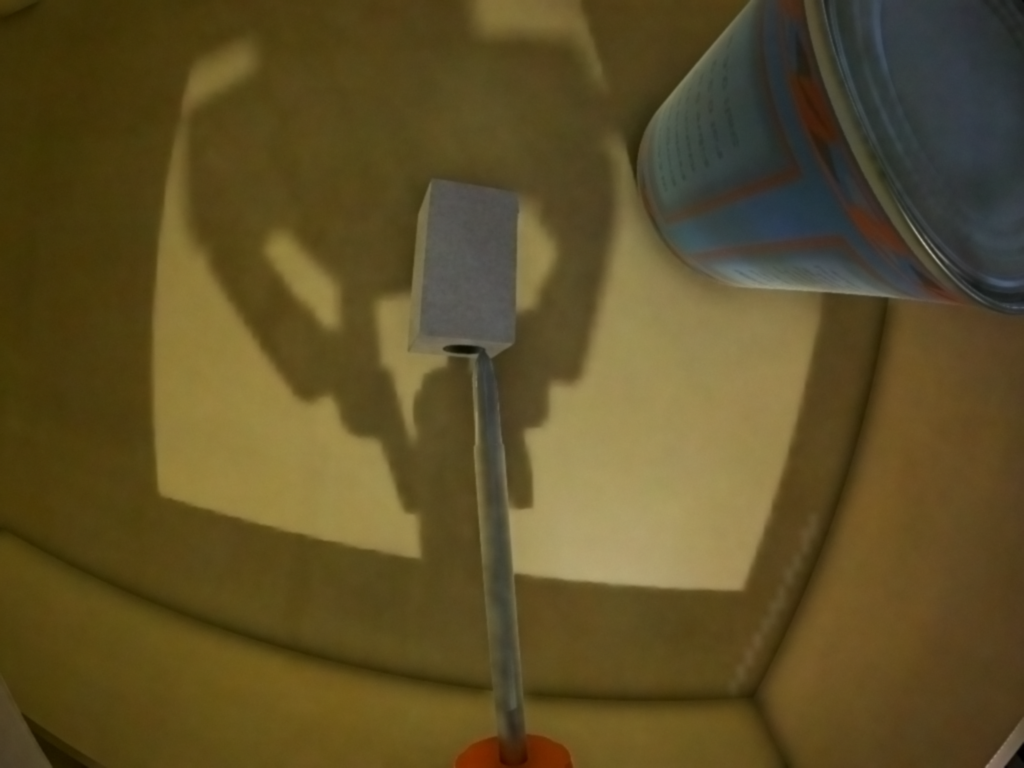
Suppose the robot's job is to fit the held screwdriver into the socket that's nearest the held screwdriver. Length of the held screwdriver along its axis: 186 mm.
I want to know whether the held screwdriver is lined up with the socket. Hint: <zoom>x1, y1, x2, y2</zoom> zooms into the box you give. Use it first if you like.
<zoom>380, 330, 540, 490</zoom>
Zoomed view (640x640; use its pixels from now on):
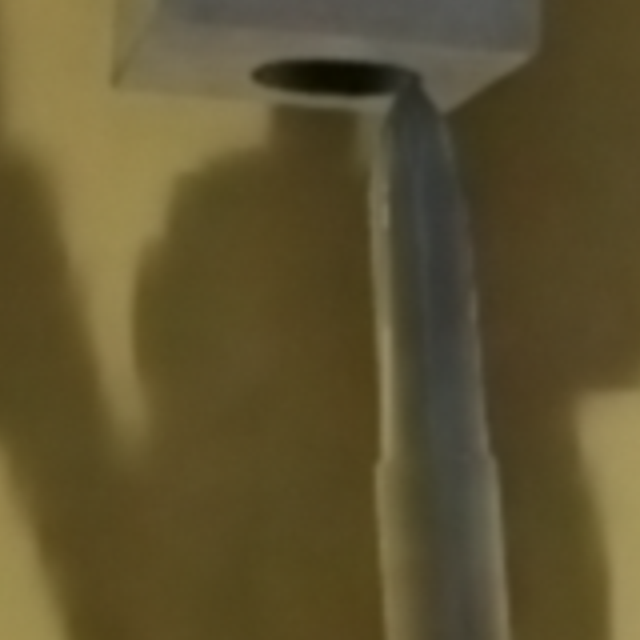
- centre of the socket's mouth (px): (336, 78)
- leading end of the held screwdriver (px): (410, 85)
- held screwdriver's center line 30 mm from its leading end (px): (445, 611)
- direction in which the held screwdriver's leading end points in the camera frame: [-0.07, -0.98, 0.17]
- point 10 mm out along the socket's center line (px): (330, 251)

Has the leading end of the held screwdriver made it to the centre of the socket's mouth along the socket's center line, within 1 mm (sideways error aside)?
yes
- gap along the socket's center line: 0.2 mm
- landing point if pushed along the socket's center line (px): (410, 82)
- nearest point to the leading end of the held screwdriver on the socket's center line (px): (336, 82)

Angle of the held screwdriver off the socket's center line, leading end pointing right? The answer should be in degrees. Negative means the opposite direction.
-5

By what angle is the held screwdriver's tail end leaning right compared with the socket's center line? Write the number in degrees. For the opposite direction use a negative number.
5

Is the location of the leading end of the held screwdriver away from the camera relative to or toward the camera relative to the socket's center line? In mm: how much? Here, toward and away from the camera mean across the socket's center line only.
away, 0.3 mm

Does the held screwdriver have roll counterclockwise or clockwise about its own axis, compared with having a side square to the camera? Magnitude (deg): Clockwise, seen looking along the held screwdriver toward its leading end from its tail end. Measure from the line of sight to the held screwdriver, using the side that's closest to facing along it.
clockwise, 18°
